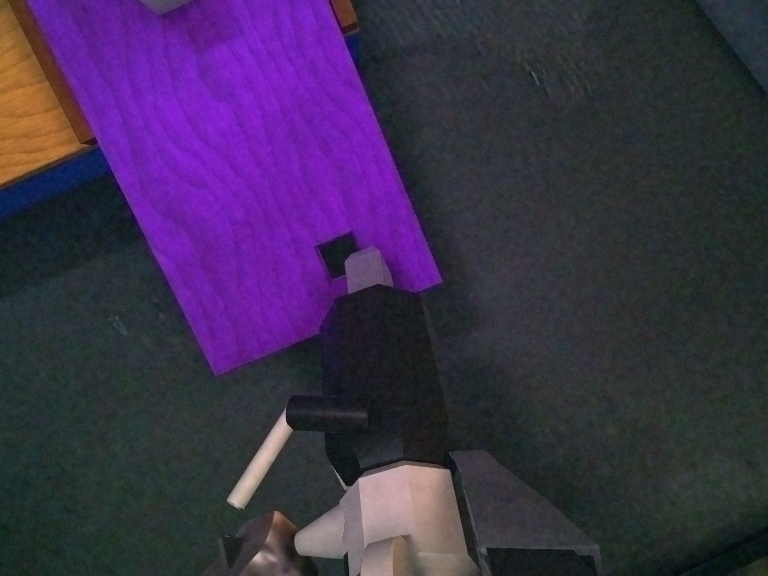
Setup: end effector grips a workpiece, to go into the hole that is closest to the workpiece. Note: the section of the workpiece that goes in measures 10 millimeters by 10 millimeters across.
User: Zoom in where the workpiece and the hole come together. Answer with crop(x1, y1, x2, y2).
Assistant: crop(250, 200, 490, 440)
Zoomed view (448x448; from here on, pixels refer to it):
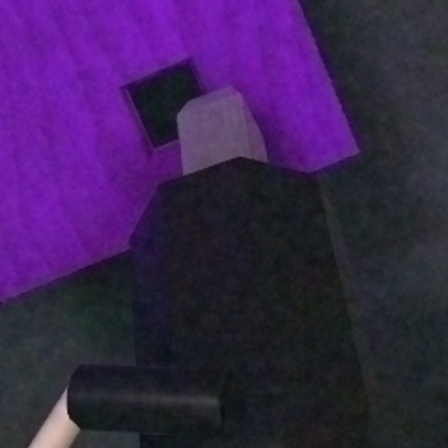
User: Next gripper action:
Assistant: Swing the workpiece's back end 6° left and 35° up in the image, pivoting on its leading end. Move the workpiece 7 mm left and 1 mm down in the image. Then slide it straight in.
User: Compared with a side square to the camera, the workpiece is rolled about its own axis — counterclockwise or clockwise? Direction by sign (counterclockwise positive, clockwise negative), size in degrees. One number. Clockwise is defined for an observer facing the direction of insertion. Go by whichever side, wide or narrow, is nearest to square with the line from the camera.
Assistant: 15
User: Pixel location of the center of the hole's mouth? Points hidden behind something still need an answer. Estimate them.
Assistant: (169, 108)
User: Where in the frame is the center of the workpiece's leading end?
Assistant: (217, 108)
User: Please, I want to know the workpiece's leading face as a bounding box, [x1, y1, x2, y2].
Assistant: [181, 80, 252, 135]
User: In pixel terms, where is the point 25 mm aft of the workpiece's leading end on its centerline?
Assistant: (236, 235)
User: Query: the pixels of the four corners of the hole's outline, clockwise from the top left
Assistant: (119, 88), (189, 59), (219, 128), (150, 157)
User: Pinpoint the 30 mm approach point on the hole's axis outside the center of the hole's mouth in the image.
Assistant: (158, 139)
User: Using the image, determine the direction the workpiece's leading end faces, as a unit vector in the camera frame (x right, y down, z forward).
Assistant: [-0.12, -0.71, 0.70]
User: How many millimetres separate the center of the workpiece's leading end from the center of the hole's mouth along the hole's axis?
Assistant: Unclear from nearly end-on: probably 0 to 16 mm. A look from the side would settle it.
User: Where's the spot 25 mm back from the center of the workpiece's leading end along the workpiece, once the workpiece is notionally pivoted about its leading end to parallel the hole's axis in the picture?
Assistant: (217, 134)
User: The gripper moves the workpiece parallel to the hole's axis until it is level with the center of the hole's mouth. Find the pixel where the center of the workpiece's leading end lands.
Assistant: (217, 103)
